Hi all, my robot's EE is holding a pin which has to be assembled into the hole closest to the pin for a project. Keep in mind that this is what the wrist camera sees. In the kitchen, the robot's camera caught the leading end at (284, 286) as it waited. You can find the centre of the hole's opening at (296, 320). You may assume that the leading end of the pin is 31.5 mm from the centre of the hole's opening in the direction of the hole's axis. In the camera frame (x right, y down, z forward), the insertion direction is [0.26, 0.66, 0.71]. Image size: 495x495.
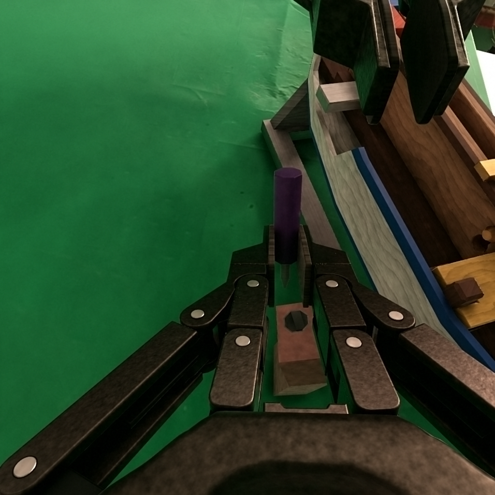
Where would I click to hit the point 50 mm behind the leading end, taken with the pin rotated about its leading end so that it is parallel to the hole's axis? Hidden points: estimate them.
(260, 212)
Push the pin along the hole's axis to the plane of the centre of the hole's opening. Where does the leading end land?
(295, 320)
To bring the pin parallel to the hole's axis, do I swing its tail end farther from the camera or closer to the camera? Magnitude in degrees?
Closer, 12 deg
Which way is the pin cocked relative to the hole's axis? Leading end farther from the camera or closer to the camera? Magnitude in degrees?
Closer, 12 deg
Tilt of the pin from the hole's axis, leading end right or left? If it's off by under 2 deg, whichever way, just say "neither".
Left
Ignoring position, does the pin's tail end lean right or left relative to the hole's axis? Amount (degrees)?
Right, 15 deg
